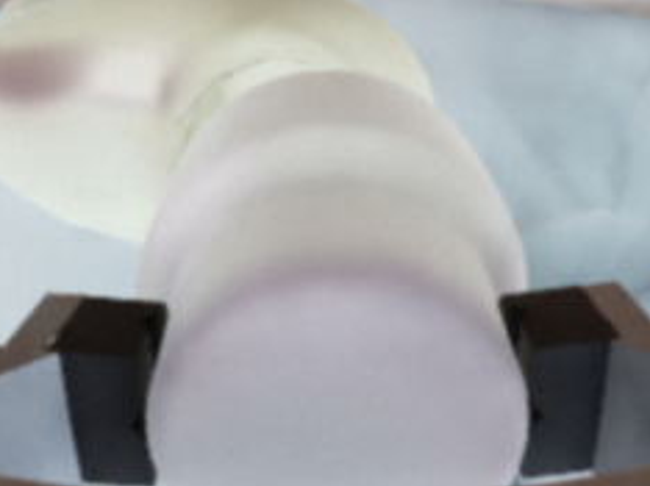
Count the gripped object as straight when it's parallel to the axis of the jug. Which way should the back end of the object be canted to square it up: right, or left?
It should be canted right.
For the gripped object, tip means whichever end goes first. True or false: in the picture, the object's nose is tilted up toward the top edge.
True
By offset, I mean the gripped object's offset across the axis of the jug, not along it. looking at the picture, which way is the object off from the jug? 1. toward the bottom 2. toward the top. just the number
1
